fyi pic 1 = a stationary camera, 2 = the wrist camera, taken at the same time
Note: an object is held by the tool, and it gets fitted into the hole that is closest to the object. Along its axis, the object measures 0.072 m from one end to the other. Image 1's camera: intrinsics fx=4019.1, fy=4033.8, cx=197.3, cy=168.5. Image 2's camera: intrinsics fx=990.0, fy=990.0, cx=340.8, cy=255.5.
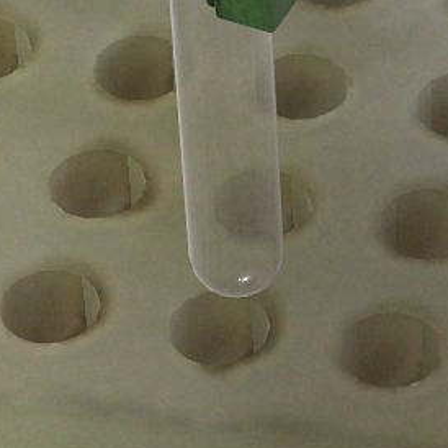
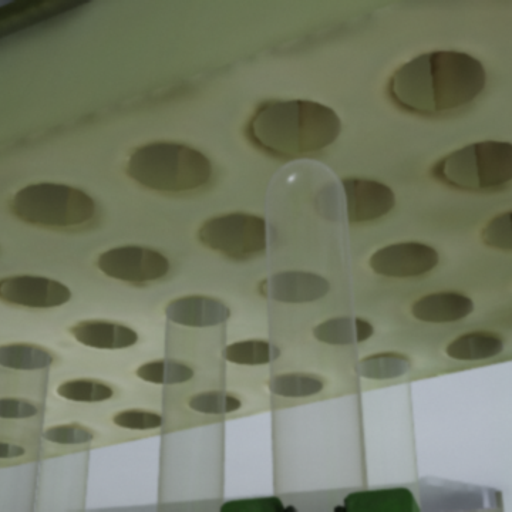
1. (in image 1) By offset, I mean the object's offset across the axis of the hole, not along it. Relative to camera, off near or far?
Far

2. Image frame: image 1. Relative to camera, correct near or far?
Near

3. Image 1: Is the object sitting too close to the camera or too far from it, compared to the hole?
Too far

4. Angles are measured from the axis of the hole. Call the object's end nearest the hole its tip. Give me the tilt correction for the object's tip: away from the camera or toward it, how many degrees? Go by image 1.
Away from the camera, 2°

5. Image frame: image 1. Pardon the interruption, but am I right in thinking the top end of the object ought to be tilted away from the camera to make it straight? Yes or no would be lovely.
No

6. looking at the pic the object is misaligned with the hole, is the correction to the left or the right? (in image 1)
to the left

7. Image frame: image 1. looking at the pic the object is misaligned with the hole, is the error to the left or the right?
to the right

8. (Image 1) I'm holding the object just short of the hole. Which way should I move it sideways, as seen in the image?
Left.
